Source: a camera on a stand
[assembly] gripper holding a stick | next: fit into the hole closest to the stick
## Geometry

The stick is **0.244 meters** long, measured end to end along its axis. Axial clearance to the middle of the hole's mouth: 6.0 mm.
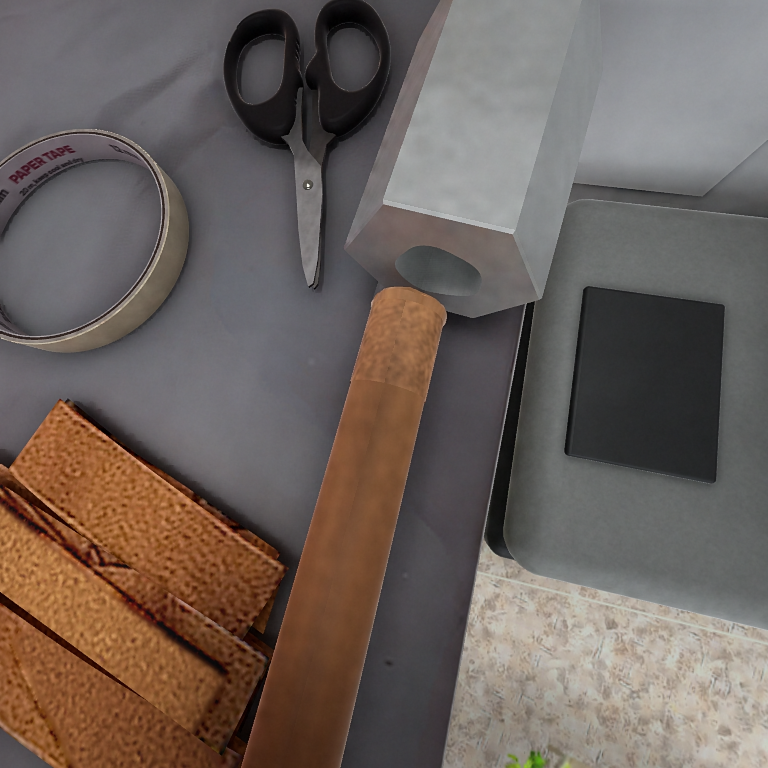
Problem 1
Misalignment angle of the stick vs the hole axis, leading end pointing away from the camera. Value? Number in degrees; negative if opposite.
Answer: +5
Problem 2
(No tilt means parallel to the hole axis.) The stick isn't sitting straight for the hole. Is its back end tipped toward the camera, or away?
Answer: Toward
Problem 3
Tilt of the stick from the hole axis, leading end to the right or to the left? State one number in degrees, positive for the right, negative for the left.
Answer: -3
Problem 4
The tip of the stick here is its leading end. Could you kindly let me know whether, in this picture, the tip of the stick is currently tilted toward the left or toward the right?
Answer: The tip is tilted toward the left.
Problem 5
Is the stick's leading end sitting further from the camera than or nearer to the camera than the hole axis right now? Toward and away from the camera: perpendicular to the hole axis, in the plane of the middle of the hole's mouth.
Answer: Further
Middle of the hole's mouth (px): (438, 274)
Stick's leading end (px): (409, 305)
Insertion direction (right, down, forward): [0.31, -0.94, 0.14]
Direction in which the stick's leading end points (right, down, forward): [0.25, -0.94, 0.23]
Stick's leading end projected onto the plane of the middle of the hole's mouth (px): (416, 283)
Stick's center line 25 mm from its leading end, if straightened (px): (378, 401)
